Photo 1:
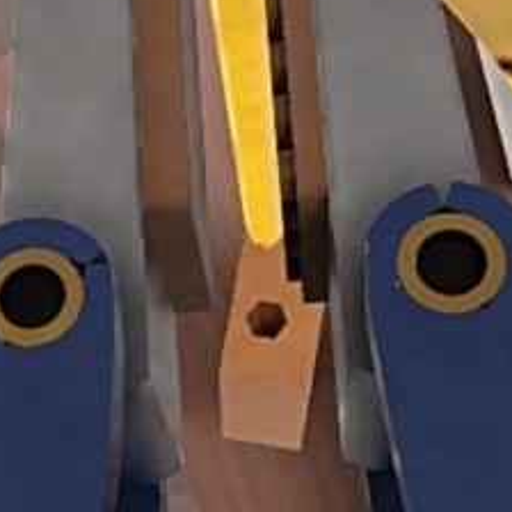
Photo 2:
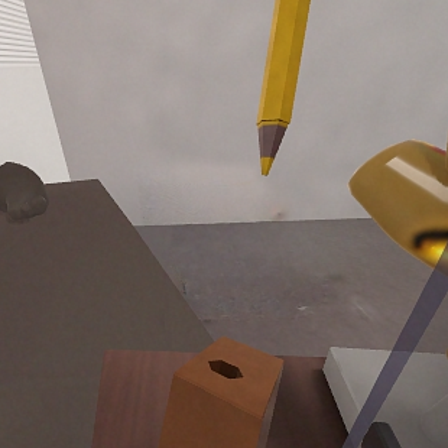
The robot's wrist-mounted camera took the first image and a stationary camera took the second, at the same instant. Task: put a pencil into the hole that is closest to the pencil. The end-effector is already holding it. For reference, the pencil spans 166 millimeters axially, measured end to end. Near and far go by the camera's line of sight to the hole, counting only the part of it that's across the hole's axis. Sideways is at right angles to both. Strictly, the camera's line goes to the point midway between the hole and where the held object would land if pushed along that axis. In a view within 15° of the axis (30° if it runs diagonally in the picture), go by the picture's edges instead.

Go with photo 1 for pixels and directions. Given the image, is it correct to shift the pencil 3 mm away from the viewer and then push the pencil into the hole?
No. Tilt the pencil's tail end 3° to the right and 6° away from the viewer, pivoting on its leading end. Then make that move, and slide it straight in.
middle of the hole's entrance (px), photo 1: [266, 319]
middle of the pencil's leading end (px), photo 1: [268, 245]
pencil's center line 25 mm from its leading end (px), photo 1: [263, 203]
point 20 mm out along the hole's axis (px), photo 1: [268, 286]
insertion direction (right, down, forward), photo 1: [0.07, 0.33, 0.94]
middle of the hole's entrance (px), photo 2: [225, 368]
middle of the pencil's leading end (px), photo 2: [264, 175]
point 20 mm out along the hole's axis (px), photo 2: [241, 292]
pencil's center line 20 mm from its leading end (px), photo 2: [278, 88]
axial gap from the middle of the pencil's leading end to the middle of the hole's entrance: 49 mm
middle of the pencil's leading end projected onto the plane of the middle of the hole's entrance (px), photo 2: [221, 373]
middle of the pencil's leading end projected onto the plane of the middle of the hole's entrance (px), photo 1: [264, 334]
